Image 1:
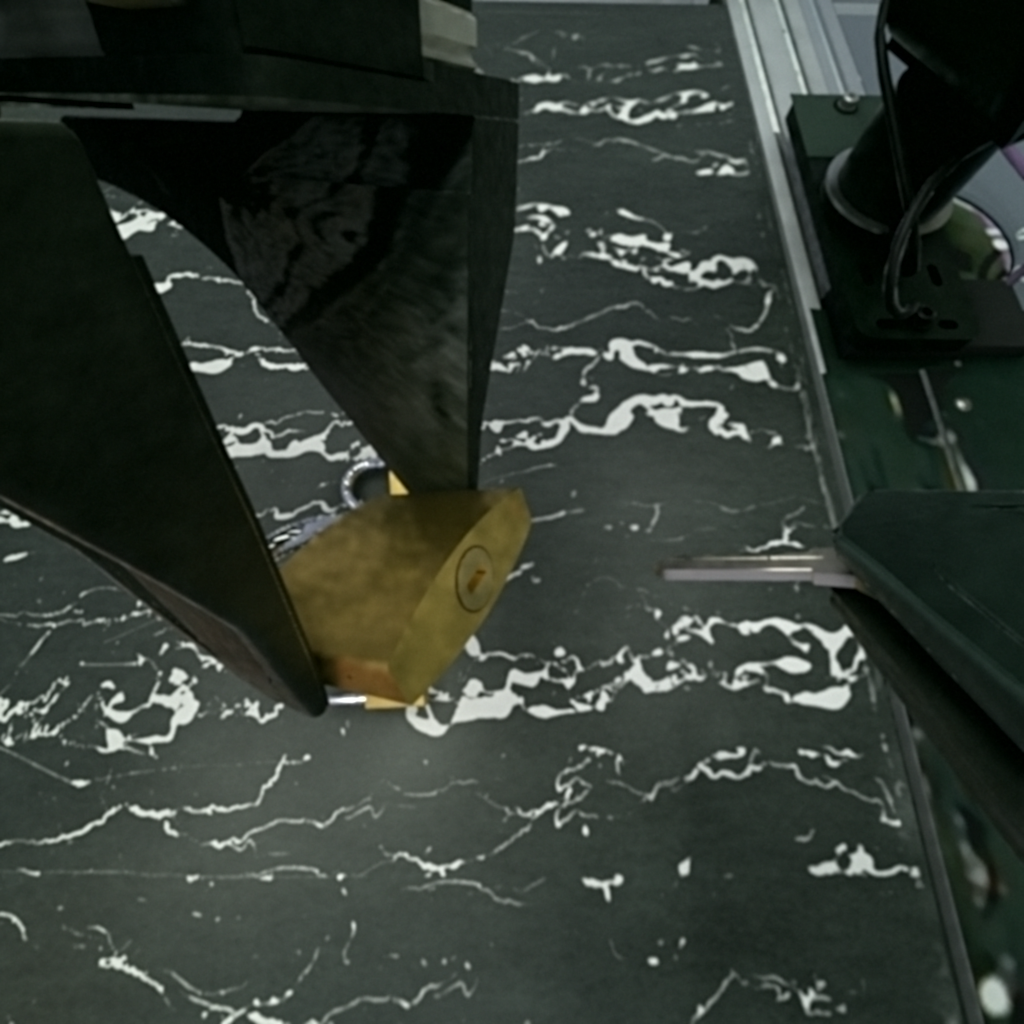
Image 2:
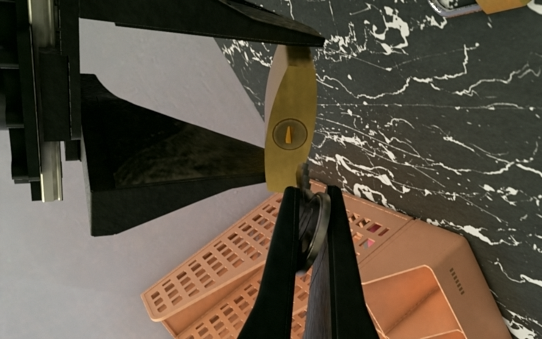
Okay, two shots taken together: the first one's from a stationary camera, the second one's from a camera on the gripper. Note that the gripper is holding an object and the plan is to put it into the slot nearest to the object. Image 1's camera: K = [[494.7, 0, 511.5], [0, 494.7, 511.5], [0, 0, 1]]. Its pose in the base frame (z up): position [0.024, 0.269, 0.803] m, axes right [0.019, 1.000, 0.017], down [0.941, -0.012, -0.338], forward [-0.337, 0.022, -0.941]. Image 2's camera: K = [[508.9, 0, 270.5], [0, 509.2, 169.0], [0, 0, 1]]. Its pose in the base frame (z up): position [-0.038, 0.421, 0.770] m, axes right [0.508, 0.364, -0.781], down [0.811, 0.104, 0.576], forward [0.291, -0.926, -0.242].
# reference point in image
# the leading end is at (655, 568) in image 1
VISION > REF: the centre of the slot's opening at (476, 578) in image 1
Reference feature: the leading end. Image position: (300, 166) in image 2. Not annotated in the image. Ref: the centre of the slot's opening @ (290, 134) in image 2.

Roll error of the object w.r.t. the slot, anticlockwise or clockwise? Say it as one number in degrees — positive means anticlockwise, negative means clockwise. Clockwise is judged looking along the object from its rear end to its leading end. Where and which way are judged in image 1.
-11

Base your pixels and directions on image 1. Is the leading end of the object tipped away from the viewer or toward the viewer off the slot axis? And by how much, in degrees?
Toward, 1°

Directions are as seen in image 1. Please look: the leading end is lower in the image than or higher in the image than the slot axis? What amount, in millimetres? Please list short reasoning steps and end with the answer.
Leading end at (655, 568), slot at (476, 578)
Gap along the axis ≈ 30.1 mm
Pushed straight in, it lands at (490, 562)
Its miss has a component of 16.5 px toward the top of the picture
Scale that way ≈ 5.57 px/mm
Offset = 16.5 / 5.57 = 3.0 mm
So: Higher, 3.0 mm

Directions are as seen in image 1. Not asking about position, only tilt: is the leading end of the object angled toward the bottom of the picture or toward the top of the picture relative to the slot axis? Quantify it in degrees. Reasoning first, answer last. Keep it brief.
Leading end at (655, 568)
20 mm back along its center line: (805, 567)
If it were straight, that would be at (805, 574)
The difference has a component of 6.6 px toward the top of the picture
At about 7.45 px/mm, that's 6.6 / 7.45 = 0.9 mm
Its rear end leans asin(0.9 / 20) = 3° that way, so its leading end points toward the bottom of the picture
So: Down, 3°

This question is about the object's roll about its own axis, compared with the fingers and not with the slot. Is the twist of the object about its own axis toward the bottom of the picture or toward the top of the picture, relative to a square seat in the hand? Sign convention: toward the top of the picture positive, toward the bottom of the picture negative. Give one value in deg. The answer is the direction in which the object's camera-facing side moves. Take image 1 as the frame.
12

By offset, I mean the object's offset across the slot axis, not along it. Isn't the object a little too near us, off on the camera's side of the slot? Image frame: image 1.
No

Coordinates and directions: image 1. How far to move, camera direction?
4.5 mm toward the camera.
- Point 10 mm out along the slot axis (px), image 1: (526, 581)
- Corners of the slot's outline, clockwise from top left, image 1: (482, 562), (486, 572), (470, 596), (466, 586)
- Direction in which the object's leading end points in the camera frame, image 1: [-0.88, 0.06, 0.47]
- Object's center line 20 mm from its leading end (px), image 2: (304, 204)
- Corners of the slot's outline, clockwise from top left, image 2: (287, 126), (294, 126), (292, 143), (285, 142)
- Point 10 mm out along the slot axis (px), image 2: (291, 148)
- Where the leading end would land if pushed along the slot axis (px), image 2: (294, 120)

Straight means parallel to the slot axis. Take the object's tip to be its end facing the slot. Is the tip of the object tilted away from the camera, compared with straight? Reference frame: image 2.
Yes

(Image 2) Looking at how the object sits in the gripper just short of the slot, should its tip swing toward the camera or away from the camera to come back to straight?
Its tip should swing 3° toward the camera.
